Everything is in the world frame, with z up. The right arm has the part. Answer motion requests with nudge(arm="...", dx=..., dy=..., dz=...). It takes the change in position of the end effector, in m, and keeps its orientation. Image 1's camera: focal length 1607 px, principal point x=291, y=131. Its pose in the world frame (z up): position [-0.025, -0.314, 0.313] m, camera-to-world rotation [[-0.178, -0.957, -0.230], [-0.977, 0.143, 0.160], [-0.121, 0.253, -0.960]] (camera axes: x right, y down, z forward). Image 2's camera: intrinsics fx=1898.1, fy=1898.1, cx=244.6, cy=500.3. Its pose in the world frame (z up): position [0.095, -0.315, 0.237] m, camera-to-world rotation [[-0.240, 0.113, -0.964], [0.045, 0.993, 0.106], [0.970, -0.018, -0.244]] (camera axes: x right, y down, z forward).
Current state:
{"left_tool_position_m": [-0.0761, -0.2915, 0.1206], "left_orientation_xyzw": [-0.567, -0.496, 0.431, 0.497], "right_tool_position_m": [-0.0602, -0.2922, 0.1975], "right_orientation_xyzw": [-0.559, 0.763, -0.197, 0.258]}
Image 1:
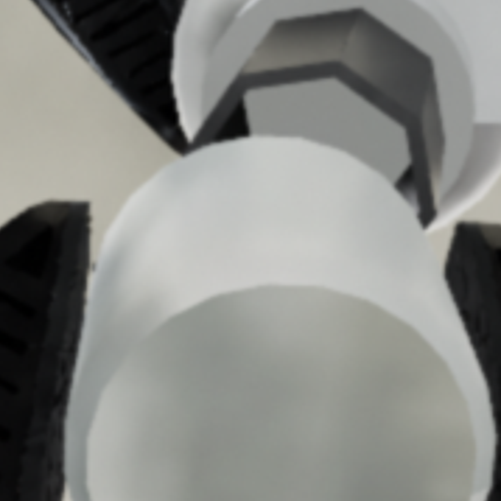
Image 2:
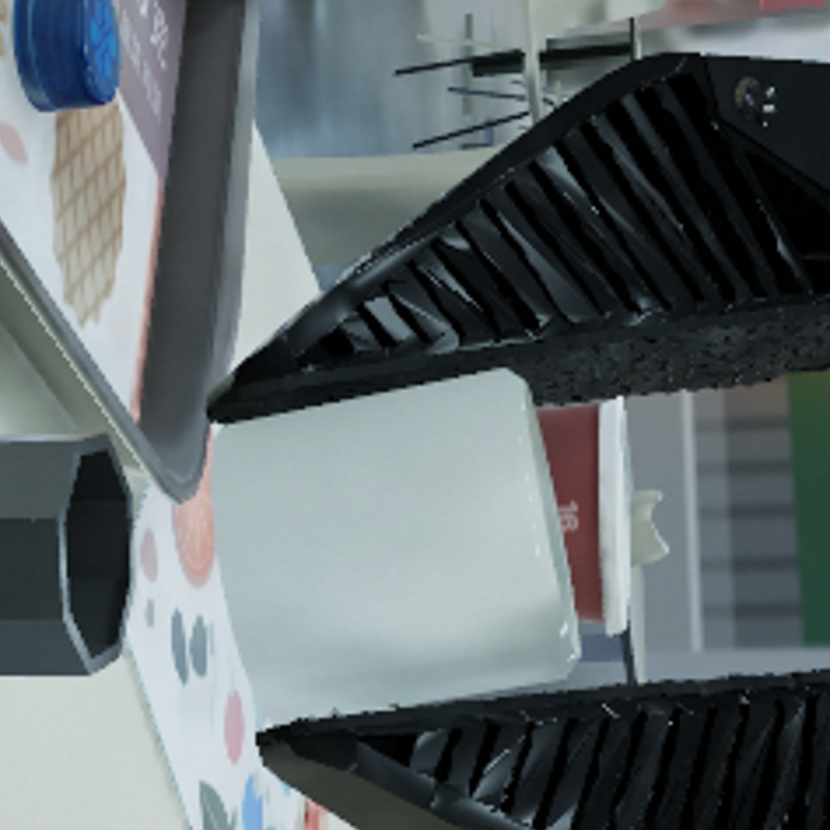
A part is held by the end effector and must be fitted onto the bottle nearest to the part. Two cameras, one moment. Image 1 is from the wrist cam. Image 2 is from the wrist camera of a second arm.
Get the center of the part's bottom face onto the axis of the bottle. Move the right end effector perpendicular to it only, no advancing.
nudge(arm="right", dx=0.0056, dy=-0.0029, dz=0.0000)
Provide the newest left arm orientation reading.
[-0.567, -0.496, 0.431, 0.497]
